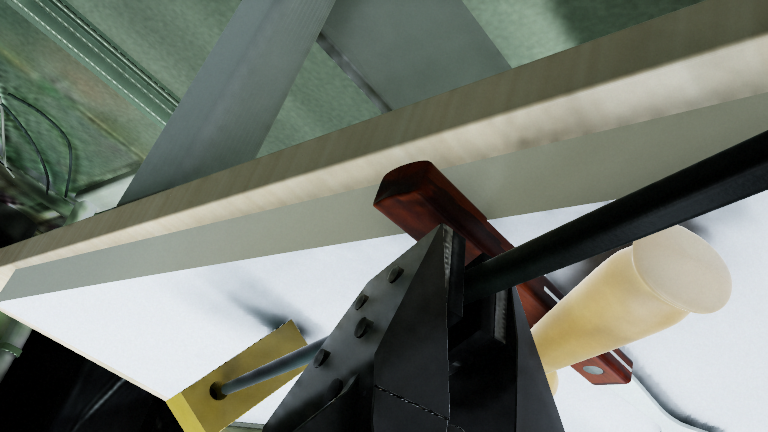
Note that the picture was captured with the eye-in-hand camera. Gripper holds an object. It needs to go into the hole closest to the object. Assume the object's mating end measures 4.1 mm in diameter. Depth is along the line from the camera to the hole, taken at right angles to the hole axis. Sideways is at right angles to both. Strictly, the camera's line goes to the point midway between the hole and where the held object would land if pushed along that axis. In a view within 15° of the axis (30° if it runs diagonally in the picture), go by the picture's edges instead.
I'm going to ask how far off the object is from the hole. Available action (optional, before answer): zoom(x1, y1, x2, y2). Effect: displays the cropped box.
zoom(170, 332, 270, 432)
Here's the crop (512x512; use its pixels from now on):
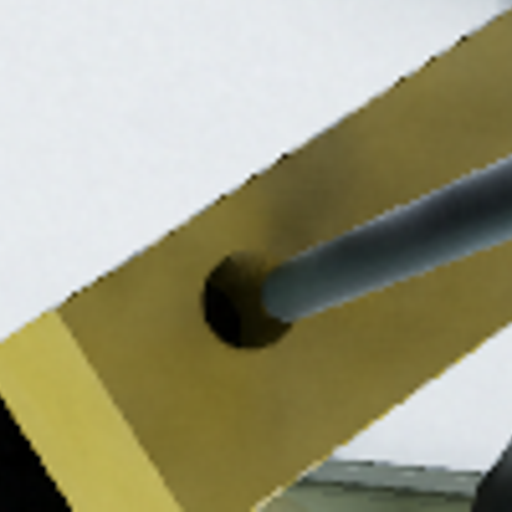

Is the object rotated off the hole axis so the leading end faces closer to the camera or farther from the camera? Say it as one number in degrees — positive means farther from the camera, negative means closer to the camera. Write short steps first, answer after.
Leading end at (283, 293)
20 mm back along its center line: (397, 245)
If it were straight, that would be at (374, 246)
The difference has a component of 21.2 px farther from the camera
At about 15.75 px/mm, that's 21.2 / 15.75 = 1.3 mm
Its tail end leans asin(1.3 / 20) = 4° that way, so its leading end points closer to the camera
Answer: -4

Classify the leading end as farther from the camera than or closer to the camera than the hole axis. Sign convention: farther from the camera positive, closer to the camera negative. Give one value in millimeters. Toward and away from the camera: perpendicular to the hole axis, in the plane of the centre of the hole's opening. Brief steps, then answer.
Leading end at (283, 293), hole at (251, 299)
Gap along the axis ≈ 0.1 mm
Pushed straight in, it lands at (283, 294)
Its miss has a component of 31.3 px farther from the camera
Scale that way ≈ 15.04 px/mm
Offset = 31.3 / 15.04 = 2.1 mm
Answer: +2.1

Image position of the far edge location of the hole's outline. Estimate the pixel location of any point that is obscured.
(294, 276)

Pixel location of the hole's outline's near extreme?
(206, 323)

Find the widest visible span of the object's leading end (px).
59

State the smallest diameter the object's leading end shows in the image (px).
56

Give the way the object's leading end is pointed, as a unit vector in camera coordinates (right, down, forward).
[-0.53, 0.34, 0.78]

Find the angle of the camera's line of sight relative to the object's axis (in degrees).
22

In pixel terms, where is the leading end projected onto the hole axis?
(251, 299)
